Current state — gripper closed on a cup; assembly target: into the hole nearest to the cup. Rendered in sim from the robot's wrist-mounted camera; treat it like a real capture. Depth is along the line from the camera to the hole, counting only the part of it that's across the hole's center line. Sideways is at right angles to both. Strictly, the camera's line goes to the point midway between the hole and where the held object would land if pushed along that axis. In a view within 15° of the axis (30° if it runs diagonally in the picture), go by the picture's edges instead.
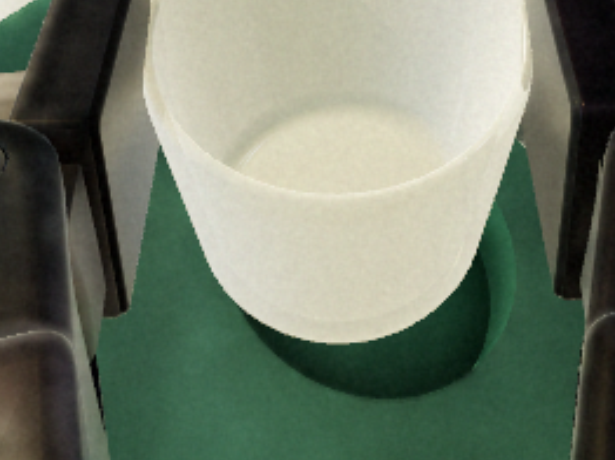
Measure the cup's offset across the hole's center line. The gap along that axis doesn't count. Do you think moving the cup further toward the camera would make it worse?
Yes
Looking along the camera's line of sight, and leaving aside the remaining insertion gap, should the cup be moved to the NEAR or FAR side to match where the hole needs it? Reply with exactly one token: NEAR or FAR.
FAR
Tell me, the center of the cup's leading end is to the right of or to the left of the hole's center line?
Left
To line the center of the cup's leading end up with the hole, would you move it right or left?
Right
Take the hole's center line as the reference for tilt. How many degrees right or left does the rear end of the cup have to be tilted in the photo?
14° right.
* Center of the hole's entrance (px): (373, 247)
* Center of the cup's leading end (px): (341, 218)
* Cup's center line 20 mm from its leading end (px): (339, 129)
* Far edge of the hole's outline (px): (433, 138)
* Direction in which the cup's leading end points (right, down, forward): [-0.03, 0.64, 0.77]
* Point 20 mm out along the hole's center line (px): (418, 171)
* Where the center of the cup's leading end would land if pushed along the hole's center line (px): (327, 244)
